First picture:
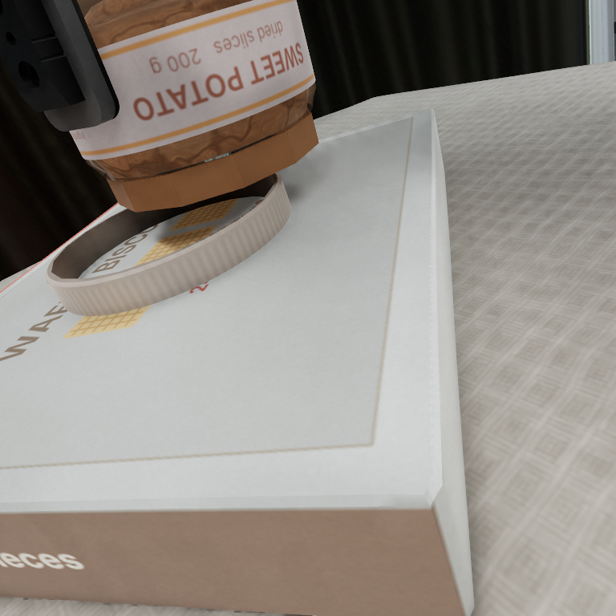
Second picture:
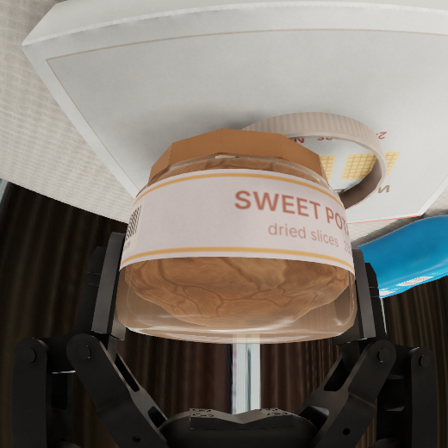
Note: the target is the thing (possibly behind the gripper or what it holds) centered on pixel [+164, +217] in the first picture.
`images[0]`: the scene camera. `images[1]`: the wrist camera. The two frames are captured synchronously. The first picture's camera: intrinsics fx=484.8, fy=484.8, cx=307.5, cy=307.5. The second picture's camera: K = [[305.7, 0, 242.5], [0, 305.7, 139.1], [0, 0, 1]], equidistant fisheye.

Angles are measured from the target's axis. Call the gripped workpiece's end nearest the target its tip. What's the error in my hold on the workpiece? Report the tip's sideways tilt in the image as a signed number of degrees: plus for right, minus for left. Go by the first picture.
-2°
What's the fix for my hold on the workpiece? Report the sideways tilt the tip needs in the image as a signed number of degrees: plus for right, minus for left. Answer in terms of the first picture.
2°
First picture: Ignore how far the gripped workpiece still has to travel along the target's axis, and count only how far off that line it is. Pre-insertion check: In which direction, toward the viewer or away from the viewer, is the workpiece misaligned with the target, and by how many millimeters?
Away from the viewer, 18.4 mm
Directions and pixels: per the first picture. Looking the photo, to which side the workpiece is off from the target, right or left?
Right
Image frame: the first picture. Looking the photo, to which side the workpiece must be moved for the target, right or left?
Left
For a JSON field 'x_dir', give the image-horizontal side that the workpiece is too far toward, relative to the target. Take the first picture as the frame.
right
